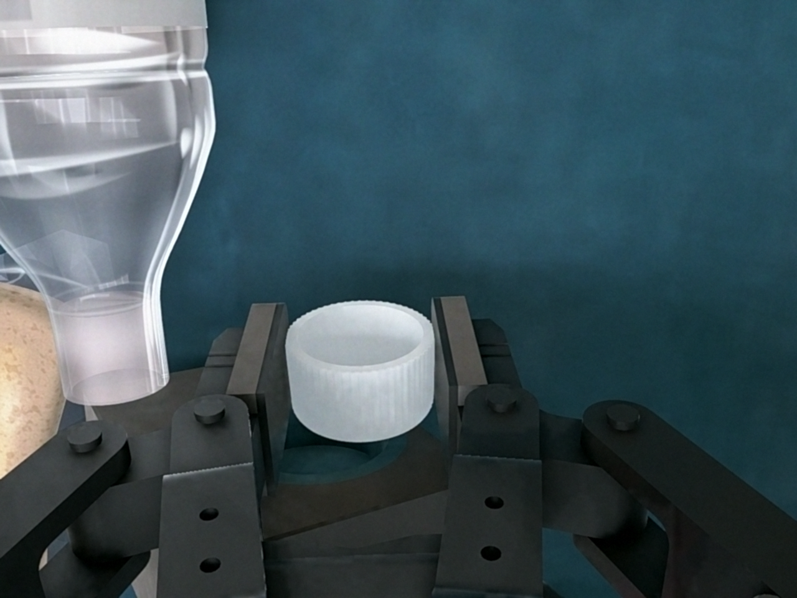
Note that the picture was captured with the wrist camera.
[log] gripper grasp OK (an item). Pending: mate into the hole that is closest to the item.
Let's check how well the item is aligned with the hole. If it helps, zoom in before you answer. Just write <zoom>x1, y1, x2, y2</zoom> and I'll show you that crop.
<zoom>170, 138, 630, 598</zoom>
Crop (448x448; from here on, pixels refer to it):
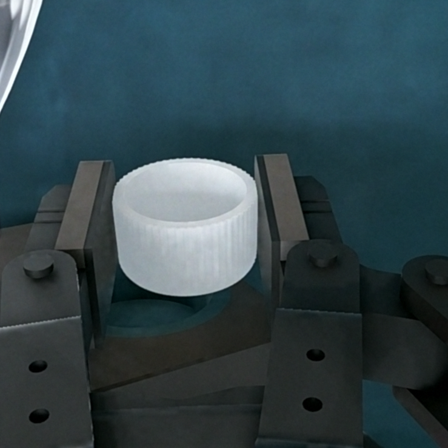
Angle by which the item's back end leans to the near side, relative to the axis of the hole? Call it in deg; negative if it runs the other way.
9
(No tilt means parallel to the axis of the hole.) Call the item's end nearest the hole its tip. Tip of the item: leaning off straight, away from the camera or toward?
Away
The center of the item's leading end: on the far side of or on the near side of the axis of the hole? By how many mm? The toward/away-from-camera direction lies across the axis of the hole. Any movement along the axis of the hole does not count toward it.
near side, 3.3 mm
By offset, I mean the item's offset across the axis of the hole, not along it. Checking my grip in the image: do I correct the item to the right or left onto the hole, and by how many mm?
Left, 11.0 mm
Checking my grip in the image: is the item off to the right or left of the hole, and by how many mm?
Right, 11.0 mm
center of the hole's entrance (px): [139, 291]
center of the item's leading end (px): [188, 258]
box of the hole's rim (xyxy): [65, 261, 212, 327]
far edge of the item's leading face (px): [185, 223]
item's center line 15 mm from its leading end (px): [185, 200]
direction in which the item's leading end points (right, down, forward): [0.02, 0.90, 0.44]
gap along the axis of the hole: 9.3 mm
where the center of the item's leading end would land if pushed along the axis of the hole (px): [188, 296]
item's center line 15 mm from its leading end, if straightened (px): [187, 195]
